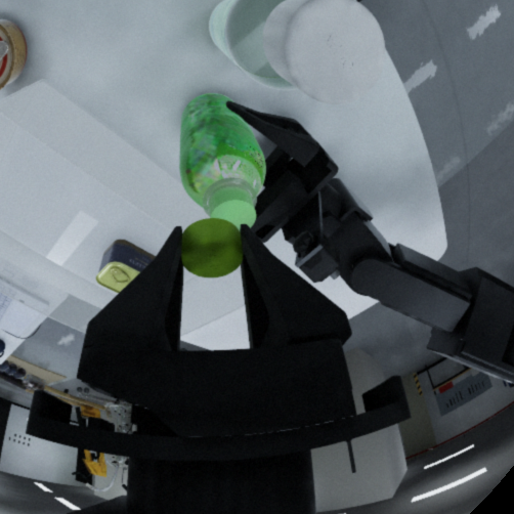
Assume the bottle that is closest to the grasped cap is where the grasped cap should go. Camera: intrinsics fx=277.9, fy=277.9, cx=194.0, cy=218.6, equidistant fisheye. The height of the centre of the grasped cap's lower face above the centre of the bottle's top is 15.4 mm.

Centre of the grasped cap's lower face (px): (211, 240)
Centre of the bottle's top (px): (233, 218)
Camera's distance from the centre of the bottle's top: 15.3 cm
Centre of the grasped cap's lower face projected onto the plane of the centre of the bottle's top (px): (209, 220)
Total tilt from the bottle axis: 1.5 degrees
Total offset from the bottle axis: 0.0134 m
